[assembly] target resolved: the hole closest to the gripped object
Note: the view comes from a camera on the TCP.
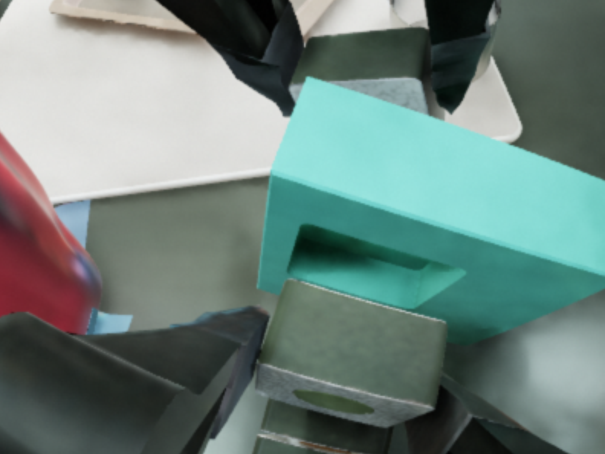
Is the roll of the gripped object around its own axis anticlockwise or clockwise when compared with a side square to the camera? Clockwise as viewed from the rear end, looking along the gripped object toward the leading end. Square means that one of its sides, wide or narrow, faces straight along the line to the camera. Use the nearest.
clockwise
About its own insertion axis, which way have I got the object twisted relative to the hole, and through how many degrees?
Counterclockwise, through 2 degrees.
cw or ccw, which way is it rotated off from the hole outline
ccw
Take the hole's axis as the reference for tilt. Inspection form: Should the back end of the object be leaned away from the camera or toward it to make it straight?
The back end should be leaned 7° away from the camera.
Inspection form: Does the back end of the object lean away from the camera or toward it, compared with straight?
The back end leans 7° toward the camera.
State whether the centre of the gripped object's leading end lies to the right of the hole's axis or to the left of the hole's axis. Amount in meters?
left, 0.0004 m
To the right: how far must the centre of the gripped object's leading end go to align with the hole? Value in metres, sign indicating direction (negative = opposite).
0.0004
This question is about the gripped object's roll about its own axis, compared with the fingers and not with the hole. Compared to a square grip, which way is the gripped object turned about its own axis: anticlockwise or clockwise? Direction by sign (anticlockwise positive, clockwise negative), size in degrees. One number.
5
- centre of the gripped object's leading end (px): (353, 322)
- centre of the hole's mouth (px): (366, 274)
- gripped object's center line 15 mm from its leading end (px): (339, 378)
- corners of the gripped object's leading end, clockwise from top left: (287, 270), (451, 316), (401, 358), (276, 323)
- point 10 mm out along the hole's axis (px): (357, 310)
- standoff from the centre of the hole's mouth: 0.0133 m
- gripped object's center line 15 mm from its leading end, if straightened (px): (338, 380)
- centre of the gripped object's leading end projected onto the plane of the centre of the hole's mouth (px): (365, 273)
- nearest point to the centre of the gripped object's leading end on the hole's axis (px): (354, 322)
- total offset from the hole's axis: 0.0004 m
